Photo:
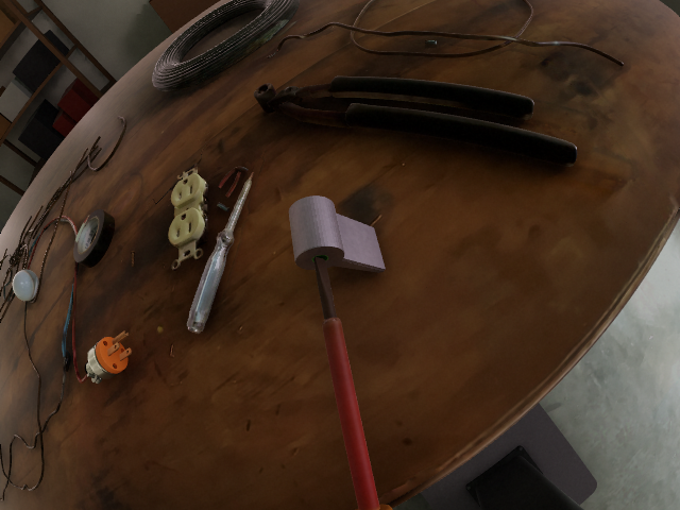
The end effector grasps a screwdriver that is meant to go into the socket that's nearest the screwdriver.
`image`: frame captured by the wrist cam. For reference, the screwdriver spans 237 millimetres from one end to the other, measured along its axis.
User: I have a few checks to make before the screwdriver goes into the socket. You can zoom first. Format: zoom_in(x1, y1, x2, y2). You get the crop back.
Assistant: zoom_in(270, 210, 380, 320)
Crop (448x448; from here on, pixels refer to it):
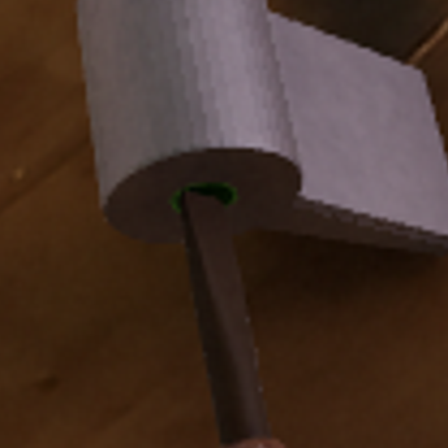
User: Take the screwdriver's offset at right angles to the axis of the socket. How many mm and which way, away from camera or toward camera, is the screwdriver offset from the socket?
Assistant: 3 mm toward the camera.
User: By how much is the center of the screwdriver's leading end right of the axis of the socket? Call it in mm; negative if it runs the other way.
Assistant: 0
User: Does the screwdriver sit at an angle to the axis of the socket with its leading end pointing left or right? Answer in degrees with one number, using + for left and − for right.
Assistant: 0
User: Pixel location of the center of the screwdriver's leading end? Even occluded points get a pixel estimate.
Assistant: (200, 196)
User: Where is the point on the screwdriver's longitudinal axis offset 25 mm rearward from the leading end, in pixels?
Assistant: (237, 397)
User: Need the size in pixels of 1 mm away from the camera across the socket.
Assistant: 3.8
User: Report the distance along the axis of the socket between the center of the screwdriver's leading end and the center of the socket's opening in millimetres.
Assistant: 1 mm
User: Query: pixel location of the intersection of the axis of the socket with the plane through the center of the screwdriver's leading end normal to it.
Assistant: (205, 207)
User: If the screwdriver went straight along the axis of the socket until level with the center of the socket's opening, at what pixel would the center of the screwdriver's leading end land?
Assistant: (199, 188)
